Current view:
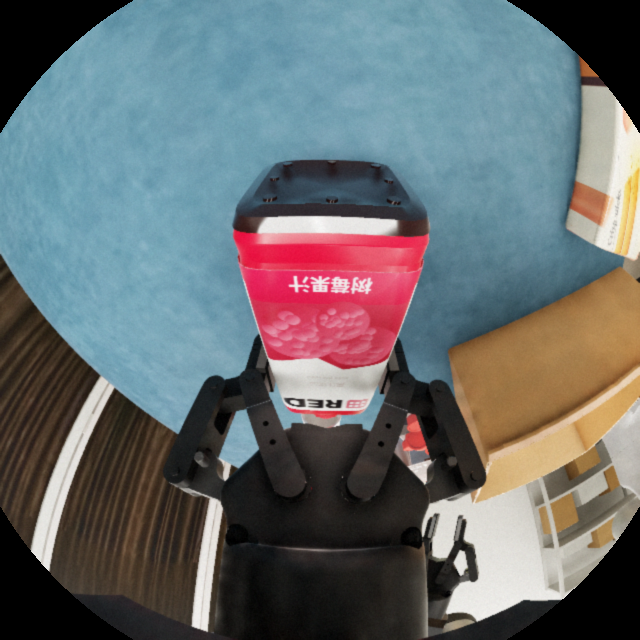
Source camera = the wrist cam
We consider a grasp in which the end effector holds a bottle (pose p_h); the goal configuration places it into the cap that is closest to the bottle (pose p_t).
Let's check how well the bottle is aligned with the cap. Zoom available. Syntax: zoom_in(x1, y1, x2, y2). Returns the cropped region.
zoom_in(250, 260, 440, 450)
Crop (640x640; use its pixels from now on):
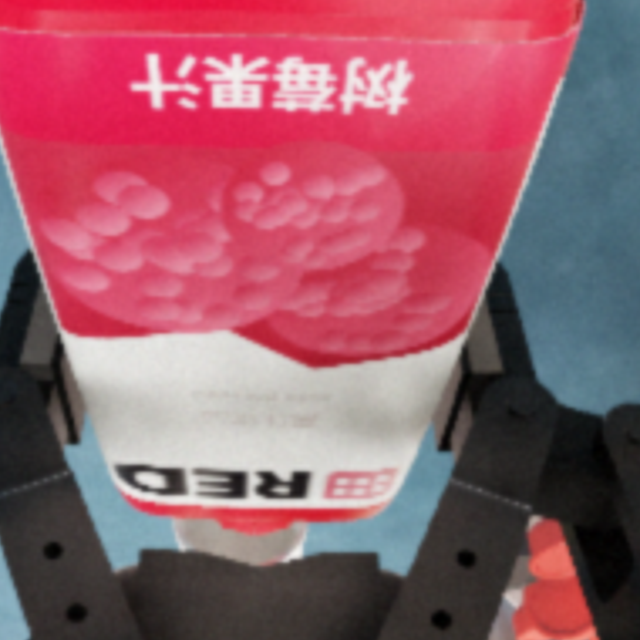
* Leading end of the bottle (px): [255, 476]
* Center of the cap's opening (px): [240, 513]
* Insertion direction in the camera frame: [0.00, 0.77, 0.63]
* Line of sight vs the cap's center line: 30 degrees
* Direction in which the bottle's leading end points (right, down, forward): [0.01, 0.64, 0.77]
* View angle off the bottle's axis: 21 degrees
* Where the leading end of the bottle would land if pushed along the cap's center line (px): [254, 513]
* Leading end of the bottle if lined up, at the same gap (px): [240, 476]
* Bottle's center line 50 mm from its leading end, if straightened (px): [259, 355]
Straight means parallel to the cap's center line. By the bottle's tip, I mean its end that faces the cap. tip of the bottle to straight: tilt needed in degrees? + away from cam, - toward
-11°
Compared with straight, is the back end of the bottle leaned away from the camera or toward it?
Toward the camera
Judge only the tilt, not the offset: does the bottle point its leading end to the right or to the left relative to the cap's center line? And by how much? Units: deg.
0 degrees
